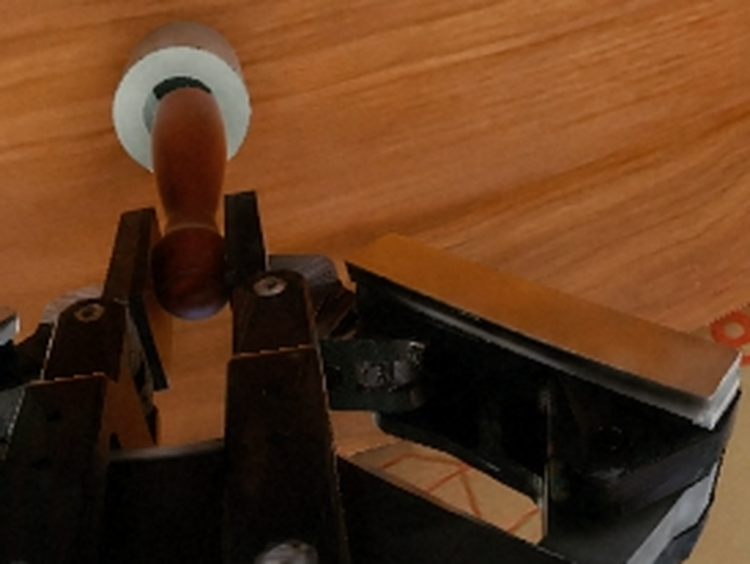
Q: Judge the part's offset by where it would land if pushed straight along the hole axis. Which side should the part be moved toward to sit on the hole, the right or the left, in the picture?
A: left

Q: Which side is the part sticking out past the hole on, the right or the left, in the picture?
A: right

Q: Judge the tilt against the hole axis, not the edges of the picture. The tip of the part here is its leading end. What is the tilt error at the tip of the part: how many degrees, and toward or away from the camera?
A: 12° toward the camera

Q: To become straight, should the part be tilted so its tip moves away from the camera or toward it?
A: It should be tilted so its tip moves away from the camera.

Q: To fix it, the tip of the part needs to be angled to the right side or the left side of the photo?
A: It needs to be angled to the right side.

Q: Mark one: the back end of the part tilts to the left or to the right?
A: right

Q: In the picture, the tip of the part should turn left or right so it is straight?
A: right
